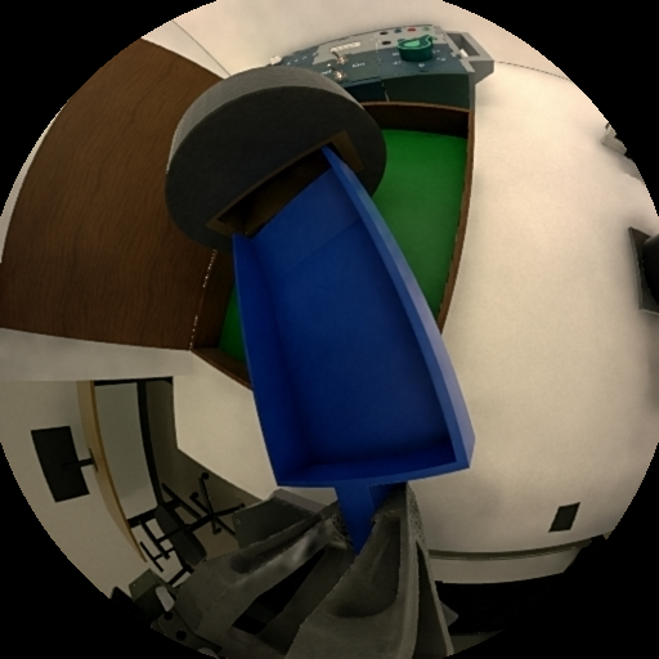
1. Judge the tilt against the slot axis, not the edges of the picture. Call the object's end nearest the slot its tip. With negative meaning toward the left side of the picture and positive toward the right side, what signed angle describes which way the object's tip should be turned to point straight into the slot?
-2°
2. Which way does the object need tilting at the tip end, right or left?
Left
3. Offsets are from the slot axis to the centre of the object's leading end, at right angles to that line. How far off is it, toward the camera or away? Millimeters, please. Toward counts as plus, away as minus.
-3.4 mm
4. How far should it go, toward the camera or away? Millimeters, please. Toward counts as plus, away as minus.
+3.4 mm
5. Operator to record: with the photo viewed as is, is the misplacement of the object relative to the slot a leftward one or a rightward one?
Rightward
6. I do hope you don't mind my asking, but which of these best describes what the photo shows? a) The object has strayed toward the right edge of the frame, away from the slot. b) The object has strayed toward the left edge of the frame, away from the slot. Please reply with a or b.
a
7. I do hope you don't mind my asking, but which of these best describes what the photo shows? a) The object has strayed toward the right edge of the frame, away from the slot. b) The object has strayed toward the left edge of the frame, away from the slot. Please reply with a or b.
a
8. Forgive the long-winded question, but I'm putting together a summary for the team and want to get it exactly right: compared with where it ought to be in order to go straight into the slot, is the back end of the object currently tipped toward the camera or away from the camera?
Toward
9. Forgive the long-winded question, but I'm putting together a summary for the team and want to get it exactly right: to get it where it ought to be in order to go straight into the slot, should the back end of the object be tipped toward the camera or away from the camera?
Away
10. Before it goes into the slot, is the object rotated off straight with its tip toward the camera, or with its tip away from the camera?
It's rotated with its tip away from the camera.
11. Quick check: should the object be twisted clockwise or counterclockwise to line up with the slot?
clockwise
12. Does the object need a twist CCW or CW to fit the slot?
It needs an 11° twist CW.
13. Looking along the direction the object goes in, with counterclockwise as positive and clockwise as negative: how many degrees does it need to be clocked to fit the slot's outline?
-11°
